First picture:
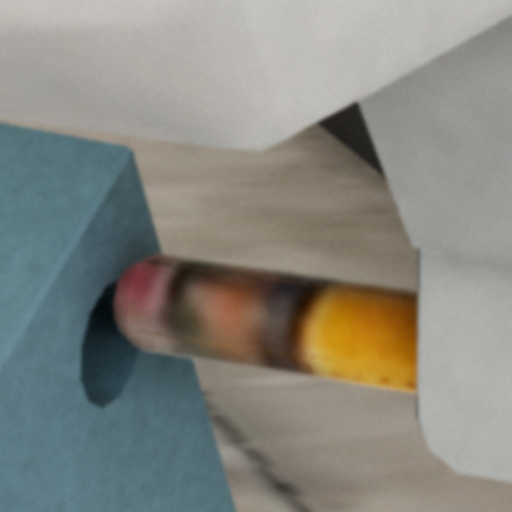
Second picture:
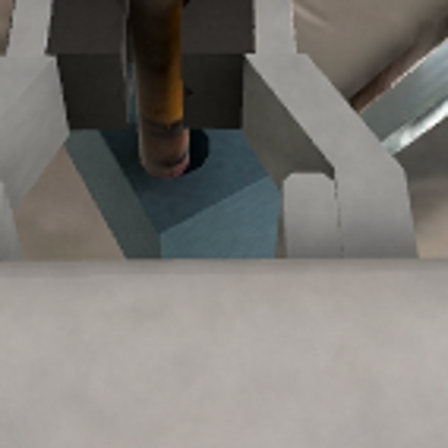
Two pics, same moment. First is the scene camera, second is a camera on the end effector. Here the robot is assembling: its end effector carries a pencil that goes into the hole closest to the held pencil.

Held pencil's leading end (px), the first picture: (130, 299)
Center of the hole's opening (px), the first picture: (112, 342)
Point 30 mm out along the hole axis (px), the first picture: (438, 413)
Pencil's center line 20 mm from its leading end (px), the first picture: (344, 331)
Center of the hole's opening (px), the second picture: (178, 147)
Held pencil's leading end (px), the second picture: (165, 162)
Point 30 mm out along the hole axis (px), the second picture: (172, 35)
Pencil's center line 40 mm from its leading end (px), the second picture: (157, 20)
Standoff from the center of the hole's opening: 0.5 mm
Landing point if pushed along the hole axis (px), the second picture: (165, 164)
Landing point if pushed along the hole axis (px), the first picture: (124, 298)

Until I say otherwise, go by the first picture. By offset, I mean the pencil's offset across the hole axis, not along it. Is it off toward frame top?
Yes

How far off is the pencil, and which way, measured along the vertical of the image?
3.9 mm toward the top

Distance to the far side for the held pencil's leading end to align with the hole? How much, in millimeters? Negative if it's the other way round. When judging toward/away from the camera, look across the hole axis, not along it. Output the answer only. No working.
-0.6

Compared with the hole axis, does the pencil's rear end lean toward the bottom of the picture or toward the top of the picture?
Up

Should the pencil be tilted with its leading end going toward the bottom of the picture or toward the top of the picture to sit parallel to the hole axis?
Up

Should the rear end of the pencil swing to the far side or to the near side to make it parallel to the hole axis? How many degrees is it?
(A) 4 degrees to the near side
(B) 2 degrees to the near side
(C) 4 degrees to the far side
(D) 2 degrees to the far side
D

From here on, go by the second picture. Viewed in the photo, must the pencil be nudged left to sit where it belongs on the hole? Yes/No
No

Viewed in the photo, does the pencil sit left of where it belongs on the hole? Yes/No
Yes

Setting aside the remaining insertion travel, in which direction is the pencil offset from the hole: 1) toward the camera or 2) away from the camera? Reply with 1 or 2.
1
